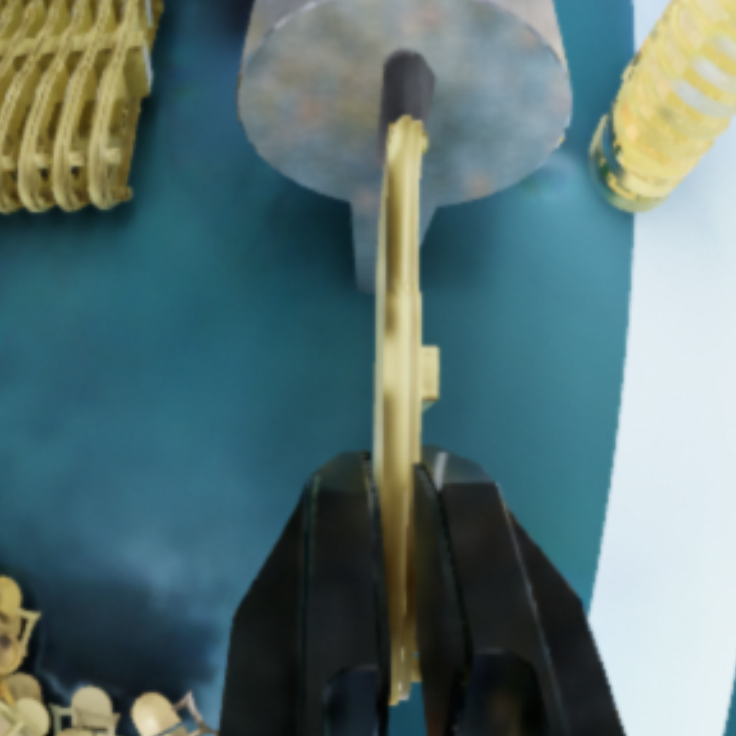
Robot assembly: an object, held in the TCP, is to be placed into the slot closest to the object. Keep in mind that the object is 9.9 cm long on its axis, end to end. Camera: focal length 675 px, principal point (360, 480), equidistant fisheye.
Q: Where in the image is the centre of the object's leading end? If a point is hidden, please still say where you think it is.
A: (403, 131)

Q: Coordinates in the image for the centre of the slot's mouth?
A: (403, 117)

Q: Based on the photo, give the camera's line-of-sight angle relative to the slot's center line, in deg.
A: 47

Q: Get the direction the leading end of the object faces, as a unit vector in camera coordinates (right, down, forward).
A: [0.02, -1.00, 0.00]

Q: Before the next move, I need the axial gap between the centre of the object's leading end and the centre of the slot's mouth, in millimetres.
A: 3.9

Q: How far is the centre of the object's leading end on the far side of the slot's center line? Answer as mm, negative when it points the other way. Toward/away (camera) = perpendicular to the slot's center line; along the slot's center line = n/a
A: -0.2

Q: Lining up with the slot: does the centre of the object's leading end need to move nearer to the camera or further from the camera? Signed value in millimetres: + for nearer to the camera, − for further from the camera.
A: -0.2

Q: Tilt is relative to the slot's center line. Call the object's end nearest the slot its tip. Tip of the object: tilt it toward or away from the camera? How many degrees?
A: Away, 12°

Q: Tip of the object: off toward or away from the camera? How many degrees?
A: Toward, 12°

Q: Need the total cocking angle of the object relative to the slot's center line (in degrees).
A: 12
